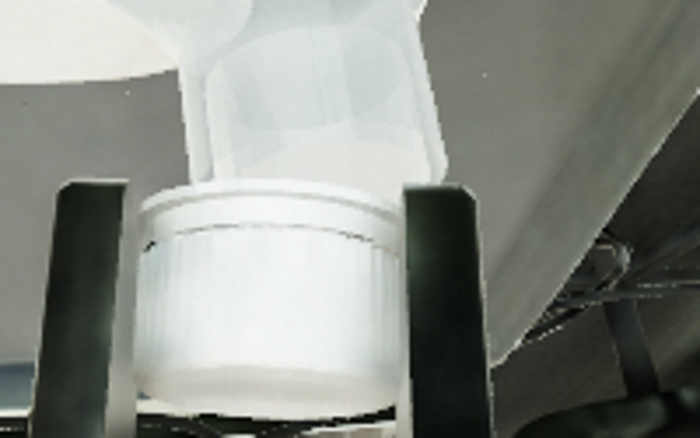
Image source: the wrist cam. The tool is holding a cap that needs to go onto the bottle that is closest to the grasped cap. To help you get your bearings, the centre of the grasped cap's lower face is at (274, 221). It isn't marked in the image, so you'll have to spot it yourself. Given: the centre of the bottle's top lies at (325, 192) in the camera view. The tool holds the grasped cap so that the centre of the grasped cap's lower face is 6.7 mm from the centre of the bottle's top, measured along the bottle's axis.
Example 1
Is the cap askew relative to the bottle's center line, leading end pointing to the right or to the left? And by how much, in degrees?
right, 10 degrees
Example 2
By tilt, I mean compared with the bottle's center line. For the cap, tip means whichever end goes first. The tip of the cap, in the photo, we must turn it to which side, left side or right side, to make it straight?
left
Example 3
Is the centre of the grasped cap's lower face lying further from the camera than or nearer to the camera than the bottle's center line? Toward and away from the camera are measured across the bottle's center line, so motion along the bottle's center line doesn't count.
nearer
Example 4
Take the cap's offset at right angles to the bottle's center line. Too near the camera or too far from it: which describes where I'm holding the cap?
Too near the camera.
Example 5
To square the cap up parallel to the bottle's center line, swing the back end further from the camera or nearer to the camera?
nearer
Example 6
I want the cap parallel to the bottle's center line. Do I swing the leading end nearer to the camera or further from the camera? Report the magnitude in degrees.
further, 6 degrees
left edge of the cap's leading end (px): (133, 219)
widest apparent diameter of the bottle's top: 214 px
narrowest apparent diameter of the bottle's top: 93 px
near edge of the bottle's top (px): (319, 143)
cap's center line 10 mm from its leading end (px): (270, 324)
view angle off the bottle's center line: 64 degrees
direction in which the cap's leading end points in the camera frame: [0.05, -0.90, 0.43]
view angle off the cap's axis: 72 degrees
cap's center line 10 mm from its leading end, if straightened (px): (289, 319)
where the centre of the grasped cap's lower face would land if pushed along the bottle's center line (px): (264, 160)
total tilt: 12 degrees
